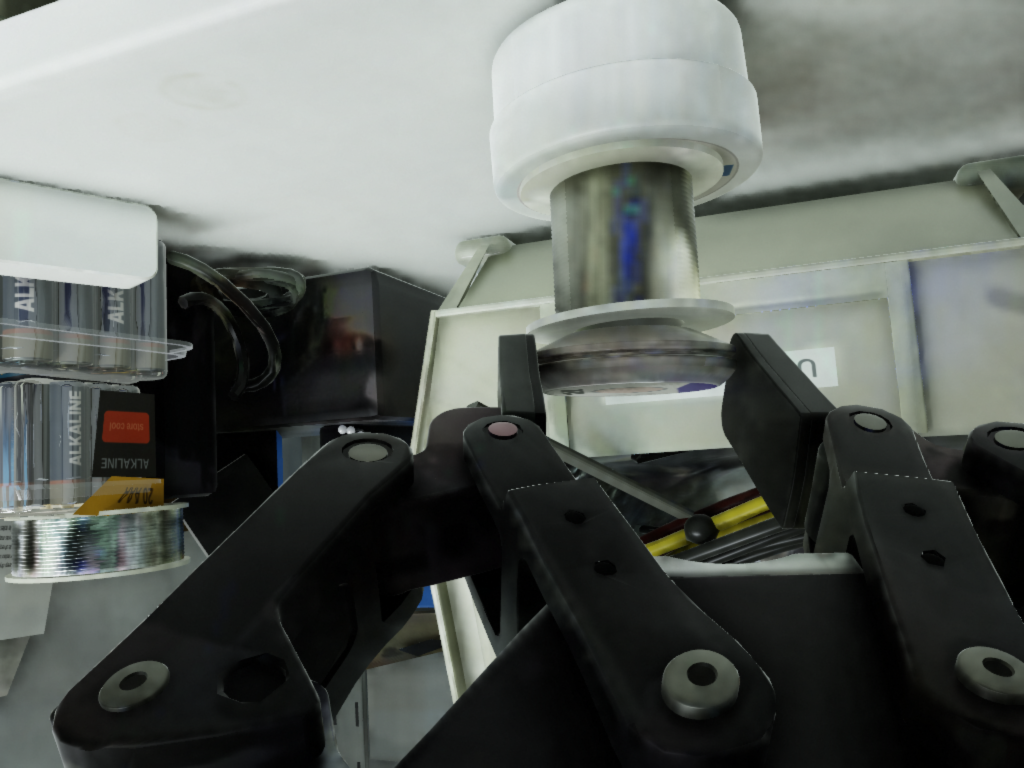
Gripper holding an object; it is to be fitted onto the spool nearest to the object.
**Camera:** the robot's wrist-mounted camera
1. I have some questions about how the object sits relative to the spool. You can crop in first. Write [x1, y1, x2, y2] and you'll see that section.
[410, 170, 830, 590]
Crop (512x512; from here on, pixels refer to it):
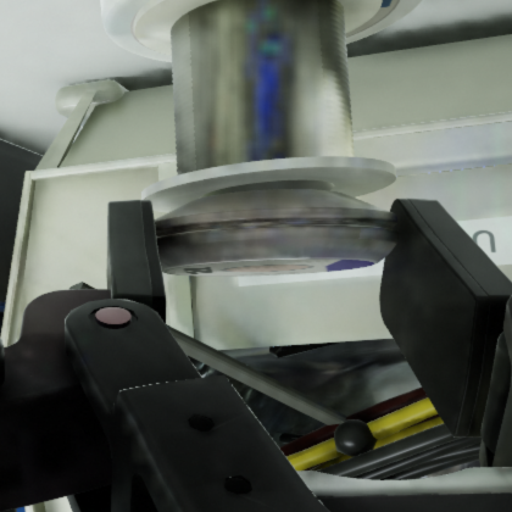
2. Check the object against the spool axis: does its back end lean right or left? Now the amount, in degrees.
1.8 degrees left
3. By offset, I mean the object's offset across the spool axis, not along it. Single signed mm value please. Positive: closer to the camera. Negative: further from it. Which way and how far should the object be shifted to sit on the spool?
-3.0
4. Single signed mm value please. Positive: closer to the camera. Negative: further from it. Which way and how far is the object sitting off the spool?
3.0
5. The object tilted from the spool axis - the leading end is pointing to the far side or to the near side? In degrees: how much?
0.6 degrees to the near side
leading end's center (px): (266, 201)
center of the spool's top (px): (265, 194)
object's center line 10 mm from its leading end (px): (269, 260)
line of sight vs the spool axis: 81.0 degrees
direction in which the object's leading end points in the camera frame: [-0.03, -1.00, 0.09]
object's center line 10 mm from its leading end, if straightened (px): (270, 260)
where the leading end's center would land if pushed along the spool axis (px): (265, 191)
